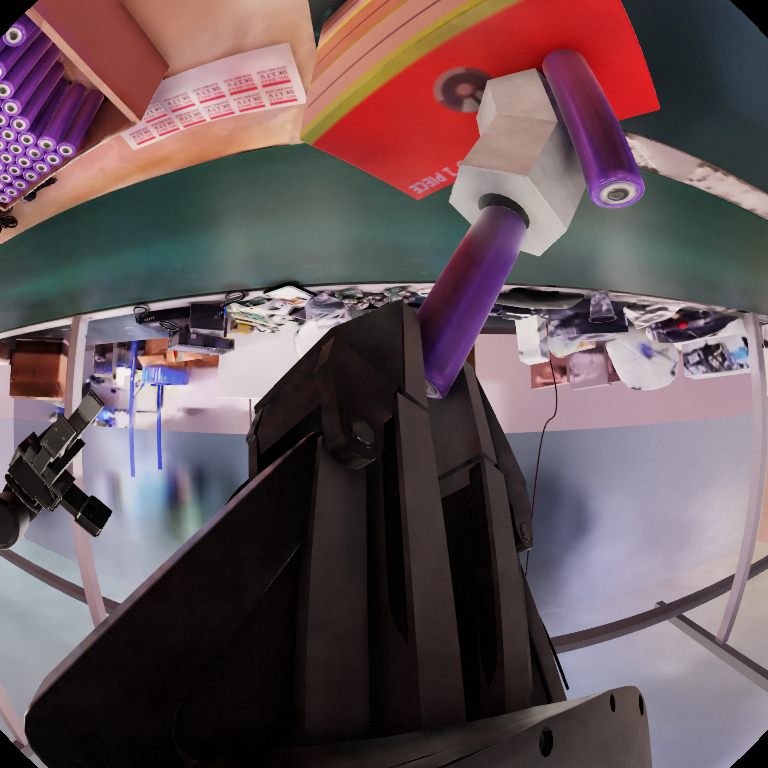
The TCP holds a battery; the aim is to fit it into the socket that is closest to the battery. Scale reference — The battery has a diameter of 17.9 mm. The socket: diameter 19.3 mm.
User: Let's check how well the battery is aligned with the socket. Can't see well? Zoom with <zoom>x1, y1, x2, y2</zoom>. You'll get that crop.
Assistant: <zoom>360, 200, 580, 420</zoom>
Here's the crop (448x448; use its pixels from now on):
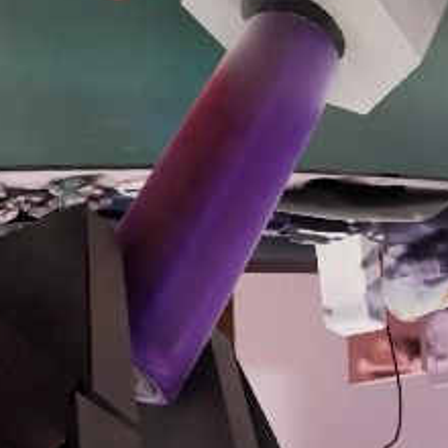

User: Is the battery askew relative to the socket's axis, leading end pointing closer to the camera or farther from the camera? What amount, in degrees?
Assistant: farther, 12.0°

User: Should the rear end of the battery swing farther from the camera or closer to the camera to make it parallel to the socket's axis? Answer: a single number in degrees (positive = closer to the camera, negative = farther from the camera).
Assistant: -12.0

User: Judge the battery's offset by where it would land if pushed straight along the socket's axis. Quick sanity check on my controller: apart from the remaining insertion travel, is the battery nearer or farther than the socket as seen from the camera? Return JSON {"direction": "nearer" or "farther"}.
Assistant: {"direction": "farther"}

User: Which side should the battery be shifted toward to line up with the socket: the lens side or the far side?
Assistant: the lens side

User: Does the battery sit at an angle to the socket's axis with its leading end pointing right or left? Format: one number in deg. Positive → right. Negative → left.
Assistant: -0.6

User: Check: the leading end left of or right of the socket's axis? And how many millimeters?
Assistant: right, 1.7 mm

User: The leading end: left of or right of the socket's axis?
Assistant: right

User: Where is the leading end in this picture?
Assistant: (291, 50)

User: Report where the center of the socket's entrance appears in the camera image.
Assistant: (292, 28)

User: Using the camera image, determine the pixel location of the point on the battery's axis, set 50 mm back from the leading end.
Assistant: (162, 281)

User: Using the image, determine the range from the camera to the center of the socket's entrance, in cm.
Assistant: 12.8 cm

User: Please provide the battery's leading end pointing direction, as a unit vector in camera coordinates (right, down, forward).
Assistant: [0.50, -0.83, 0.24]

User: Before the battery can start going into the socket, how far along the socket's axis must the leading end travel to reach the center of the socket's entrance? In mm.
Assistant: 3.1 mm

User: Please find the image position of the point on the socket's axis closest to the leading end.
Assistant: (284, 40)

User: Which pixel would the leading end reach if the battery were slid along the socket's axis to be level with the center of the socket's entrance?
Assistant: (298, 38)

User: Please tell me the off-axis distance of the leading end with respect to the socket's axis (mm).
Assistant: 2.5 mm
